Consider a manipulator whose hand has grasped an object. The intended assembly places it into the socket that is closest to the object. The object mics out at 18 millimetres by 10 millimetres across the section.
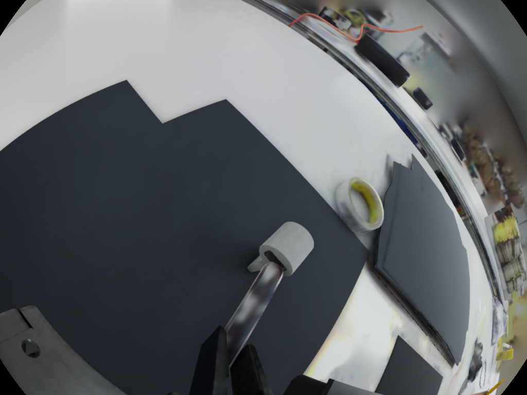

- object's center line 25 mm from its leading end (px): [263, 288]
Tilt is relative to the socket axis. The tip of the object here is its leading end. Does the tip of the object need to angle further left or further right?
Further right
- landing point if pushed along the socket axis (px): [277, 264]
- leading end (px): [276, 265]
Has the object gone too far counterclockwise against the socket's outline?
Yes
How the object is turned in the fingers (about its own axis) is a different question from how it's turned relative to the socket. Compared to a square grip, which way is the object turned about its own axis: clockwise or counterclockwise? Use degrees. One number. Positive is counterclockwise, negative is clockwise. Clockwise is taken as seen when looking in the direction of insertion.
8
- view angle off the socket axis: 63°
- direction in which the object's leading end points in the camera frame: [0.46, -0.60, 0.65]
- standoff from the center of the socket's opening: 1 mm
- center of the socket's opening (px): [275, 261]
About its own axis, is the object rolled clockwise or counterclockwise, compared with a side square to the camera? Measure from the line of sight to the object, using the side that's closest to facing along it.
clockwise
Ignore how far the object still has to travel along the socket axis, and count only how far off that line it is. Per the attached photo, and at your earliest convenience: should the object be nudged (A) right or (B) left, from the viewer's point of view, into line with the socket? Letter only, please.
B
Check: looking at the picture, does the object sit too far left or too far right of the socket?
Too far right
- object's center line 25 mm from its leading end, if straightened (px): [257, 284]
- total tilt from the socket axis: 13°
